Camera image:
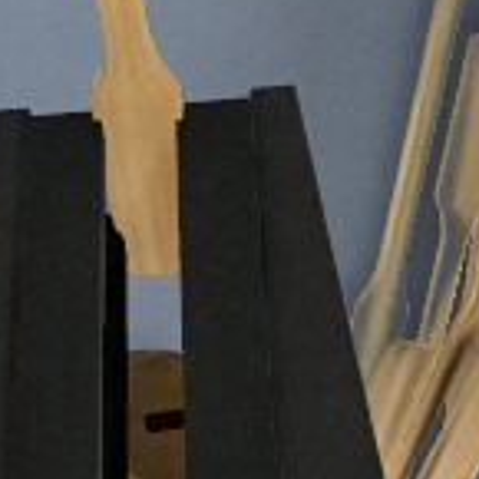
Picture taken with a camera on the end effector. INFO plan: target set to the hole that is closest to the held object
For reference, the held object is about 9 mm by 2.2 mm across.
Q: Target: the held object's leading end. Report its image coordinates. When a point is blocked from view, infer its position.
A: (163,266)

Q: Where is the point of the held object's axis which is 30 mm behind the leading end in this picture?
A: (132,76)

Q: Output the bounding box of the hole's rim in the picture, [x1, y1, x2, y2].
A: [142, 402, 222, 434]

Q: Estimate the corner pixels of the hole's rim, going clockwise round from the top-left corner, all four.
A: (142,414), (217,402), (222,422), (146,434)

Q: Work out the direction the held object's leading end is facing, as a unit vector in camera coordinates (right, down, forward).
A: [0.13, 0.59, 0.80]

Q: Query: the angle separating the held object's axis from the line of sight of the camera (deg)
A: 39°

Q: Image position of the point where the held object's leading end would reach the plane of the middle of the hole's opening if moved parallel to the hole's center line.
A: (163,419)

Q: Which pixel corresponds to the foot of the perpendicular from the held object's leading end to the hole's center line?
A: (184,265)

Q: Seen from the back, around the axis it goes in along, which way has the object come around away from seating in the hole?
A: Clockwise

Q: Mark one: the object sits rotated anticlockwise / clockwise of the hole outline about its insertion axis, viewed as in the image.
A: clockwise

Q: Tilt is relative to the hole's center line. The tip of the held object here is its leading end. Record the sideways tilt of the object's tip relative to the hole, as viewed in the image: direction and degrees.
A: Right, 6°

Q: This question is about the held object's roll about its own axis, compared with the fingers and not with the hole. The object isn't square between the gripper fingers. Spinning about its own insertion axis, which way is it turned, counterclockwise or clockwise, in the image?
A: clockwise

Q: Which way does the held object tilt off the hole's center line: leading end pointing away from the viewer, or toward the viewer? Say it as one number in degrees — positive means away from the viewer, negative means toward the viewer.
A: 4
